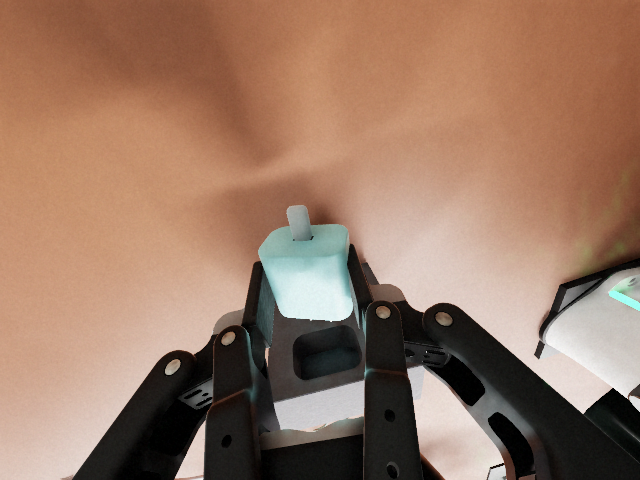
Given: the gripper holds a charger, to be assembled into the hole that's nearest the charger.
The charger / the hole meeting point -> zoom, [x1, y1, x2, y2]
[190, 110, 500, 420]
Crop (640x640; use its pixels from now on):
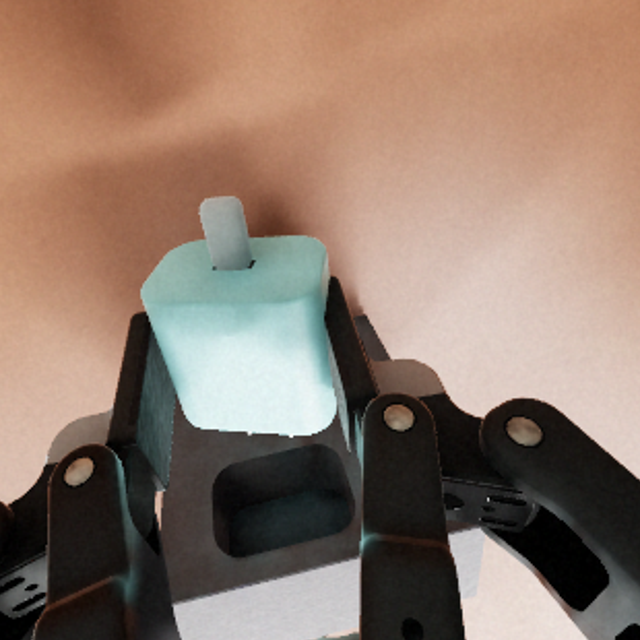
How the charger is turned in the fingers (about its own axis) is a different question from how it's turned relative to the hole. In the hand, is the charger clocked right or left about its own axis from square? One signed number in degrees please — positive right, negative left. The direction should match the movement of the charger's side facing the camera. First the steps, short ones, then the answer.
Across its leading end, its midline runs from (249, 426) to (295, 429)
Square in the fingers, that would run from (248, 432) to (295, 424)
So it's rolled about 16° left
Answer: -16
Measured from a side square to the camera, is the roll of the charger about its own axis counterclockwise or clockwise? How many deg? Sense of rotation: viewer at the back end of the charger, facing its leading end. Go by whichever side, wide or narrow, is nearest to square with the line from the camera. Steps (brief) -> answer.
Across its leading end, its midline runs from (249, 426) to (295, 429)
Square to the camera, that would run from (248, 434) to (294, 422)
So it's rolled about 22° clockwise
Answer: Clockwise, 22 deg
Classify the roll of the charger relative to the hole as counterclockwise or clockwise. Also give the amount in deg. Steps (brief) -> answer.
Across its leading end, its midline runs from (249, 426) to (295, 429)
Matched to the hole, that would run from (248, 433) to (294, 422)
So it's rolled about 21° clockwise
Answer: Clockwise, 21 deg
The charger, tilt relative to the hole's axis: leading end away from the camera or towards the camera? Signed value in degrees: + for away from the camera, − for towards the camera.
0
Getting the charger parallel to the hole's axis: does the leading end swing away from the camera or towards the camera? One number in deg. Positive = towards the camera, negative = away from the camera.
0
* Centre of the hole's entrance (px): (280, 495)
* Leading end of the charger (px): (271, 428)
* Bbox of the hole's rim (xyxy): [211, 445, 354, 556]
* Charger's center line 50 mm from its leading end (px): (239, 291)
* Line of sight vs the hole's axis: 33 deg
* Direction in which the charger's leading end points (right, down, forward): [0.16, 0.85, 0.51]
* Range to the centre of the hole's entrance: 17.1 cm
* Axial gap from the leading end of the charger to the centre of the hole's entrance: 32.3 mm
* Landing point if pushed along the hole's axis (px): (287, 491)
